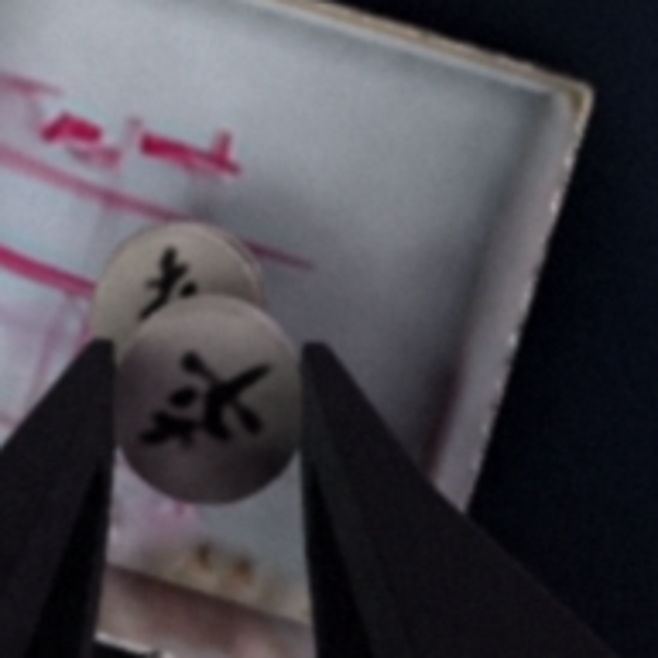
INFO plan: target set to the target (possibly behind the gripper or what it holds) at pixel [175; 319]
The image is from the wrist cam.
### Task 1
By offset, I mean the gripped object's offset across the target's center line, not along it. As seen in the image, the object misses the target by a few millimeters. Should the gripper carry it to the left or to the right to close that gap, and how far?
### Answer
To the left, 5.2 mm
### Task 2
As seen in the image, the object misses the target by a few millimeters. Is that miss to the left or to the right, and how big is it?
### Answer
To the right, 5.2 mm
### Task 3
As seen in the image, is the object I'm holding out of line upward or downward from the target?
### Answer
downward
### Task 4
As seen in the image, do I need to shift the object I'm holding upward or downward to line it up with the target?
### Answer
upward
